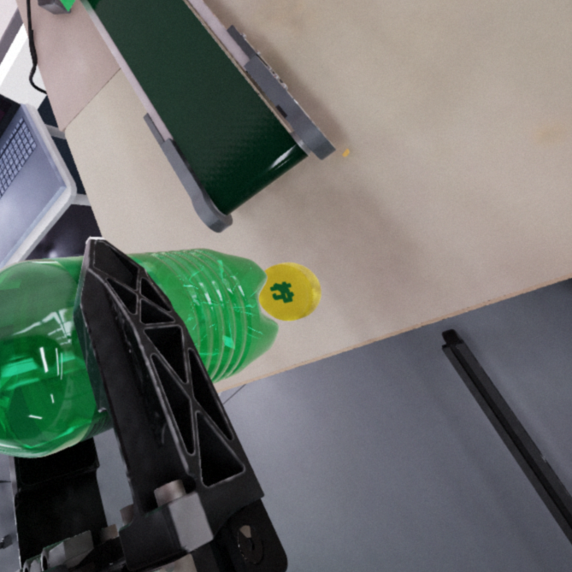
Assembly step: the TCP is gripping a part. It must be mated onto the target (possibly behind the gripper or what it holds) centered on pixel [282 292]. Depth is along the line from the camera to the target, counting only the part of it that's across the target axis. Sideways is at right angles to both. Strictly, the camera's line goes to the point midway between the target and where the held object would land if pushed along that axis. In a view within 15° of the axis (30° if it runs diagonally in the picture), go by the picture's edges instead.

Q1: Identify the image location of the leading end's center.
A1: (232,304)
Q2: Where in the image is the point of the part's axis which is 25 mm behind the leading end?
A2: (199,312)
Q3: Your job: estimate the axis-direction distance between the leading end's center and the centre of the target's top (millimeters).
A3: 21.7
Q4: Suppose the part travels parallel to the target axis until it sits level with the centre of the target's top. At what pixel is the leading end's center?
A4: (250,299)
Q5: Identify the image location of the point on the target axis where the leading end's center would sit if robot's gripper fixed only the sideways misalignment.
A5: (266,297)
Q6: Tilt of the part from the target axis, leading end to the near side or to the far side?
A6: near side
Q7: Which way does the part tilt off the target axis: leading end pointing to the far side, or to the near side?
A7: near side
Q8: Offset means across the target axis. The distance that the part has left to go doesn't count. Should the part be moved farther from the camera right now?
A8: No
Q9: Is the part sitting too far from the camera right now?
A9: Yes
